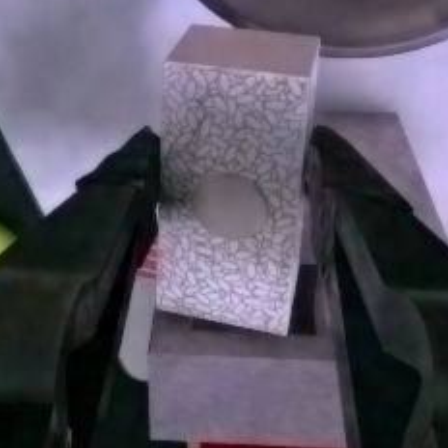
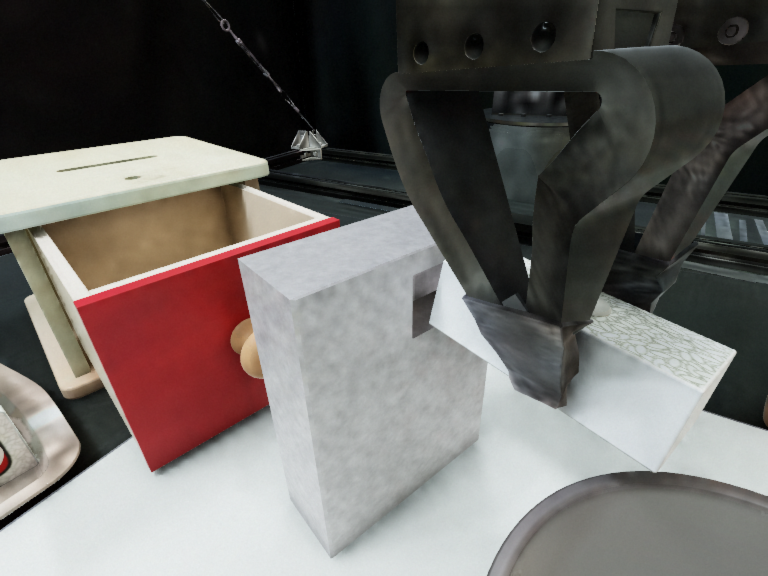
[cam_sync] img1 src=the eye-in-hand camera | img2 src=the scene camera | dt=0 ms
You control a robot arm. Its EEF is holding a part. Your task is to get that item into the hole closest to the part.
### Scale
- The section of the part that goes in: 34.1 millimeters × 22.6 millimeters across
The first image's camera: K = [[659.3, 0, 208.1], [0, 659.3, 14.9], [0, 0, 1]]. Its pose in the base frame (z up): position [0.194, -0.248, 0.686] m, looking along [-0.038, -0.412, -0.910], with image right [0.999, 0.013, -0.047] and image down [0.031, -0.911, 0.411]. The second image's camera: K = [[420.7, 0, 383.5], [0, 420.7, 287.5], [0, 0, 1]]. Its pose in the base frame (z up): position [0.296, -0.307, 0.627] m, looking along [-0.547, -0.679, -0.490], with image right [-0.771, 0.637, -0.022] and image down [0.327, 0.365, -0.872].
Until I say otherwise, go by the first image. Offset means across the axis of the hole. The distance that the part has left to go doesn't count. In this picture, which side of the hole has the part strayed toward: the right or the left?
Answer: It has strayed toward the left.
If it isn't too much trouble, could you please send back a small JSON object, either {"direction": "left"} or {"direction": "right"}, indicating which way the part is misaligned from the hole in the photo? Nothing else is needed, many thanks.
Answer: {"direction": "left"}
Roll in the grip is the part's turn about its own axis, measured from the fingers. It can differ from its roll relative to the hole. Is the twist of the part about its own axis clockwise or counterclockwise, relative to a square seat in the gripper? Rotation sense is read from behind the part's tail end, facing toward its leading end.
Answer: clockwise
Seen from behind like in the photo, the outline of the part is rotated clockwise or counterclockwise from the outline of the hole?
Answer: clockwise
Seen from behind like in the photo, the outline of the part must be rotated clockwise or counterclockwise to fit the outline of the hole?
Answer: counterclockwise
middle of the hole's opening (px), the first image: [257, 295]
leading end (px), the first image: [229, 290]
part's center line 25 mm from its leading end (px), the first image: [231, 212]
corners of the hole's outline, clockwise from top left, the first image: [194, 259], [318, 264], [328, 336], [188, 329]
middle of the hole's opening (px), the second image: [450, 290]
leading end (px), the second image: [468, 284]
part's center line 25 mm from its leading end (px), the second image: [531, 317]
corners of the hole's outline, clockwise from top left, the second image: [412, 275], [487, 243], [481, 301], [412, 339]
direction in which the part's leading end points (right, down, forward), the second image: [-0.64, -0.41, 0.65]
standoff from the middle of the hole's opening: 1 mm
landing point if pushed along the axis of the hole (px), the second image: [465, 283]
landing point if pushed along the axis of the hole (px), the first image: [228, 293]
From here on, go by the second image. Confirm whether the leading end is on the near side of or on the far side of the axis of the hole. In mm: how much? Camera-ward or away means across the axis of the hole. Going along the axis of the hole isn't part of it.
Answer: 6 mm to the far side
